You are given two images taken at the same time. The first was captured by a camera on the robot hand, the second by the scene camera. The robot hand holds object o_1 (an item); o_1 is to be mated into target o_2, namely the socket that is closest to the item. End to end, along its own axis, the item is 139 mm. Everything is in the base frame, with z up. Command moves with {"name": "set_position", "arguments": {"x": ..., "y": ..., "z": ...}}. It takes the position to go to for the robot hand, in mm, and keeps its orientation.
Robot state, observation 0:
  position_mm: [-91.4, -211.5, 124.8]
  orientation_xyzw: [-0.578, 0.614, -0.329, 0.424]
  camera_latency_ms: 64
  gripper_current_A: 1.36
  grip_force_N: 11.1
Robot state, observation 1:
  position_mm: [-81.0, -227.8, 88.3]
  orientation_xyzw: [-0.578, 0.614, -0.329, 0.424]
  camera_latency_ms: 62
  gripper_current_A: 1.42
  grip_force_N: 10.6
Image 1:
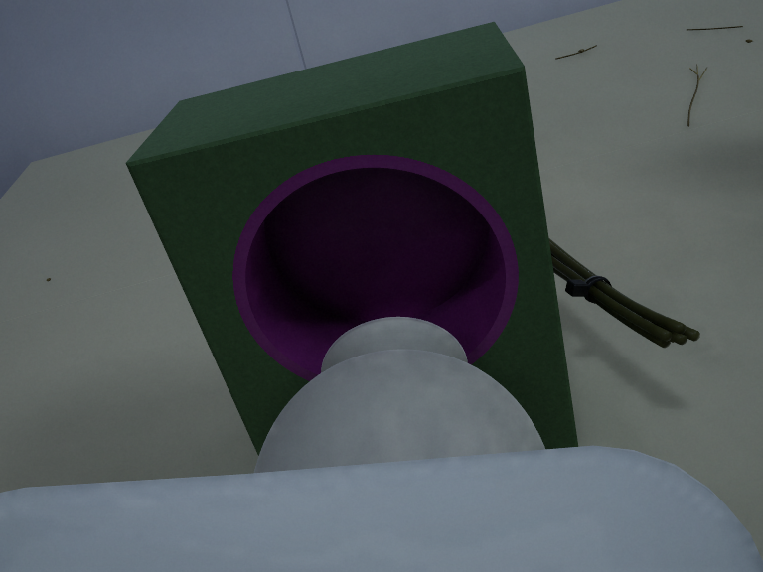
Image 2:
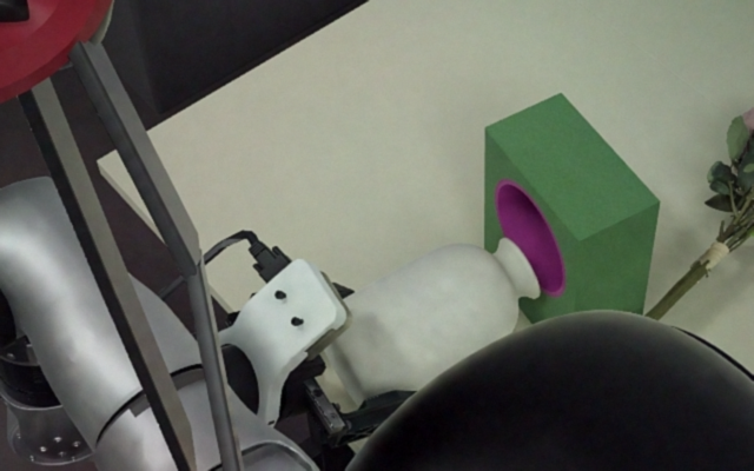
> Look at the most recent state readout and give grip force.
10.6 N
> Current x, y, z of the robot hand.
[-81.0, -227.8, 88.3]
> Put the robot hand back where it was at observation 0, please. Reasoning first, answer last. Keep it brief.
Now at [-81.0, -227.8, 88.3]
Move by [-10.4, 16.3, 36.5]
x: -81.0 - 10.4 = -91.4
y: -227.8 + 16.3 = -211.5
z: 88.3 + 36.5 = 124.8
So: {"name": "set_position", "arguments": {"x": -91.4, "y": -211.5, "z": 124.8}}
